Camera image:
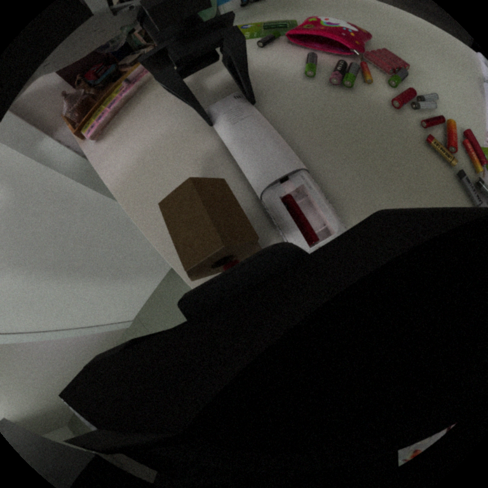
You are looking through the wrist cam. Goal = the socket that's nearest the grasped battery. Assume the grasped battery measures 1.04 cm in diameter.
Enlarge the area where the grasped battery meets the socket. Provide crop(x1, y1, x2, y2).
crop(170, 210, 270, 310)
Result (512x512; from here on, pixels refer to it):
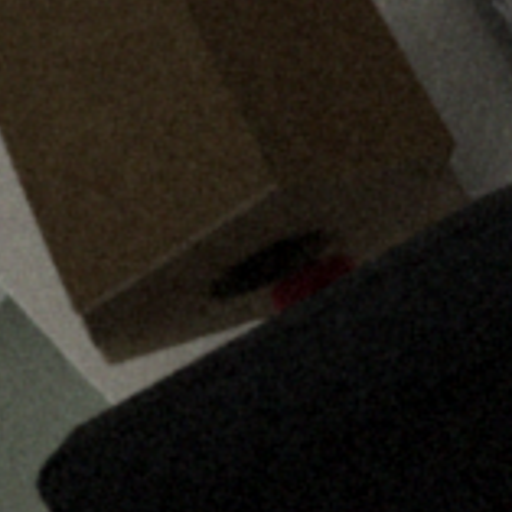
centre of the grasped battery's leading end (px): (309, 274)
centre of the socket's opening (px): (271, 265)
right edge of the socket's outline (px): (334, 233)
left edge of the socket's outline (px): (207, 297)
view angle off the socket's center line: 76°
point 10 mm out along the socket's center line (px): (312, 346)
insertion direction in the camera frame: [-0.46, -0.84, 0.27]
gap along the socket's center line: 3 mm
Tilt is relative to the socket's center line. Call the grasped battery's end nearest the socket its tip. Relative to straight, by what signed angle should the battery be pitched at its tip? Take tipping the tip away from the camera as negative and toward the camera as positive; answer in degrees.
+4°
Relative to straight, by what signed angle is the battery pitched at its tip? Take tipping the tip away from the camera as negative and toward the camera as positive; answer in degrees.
-4°
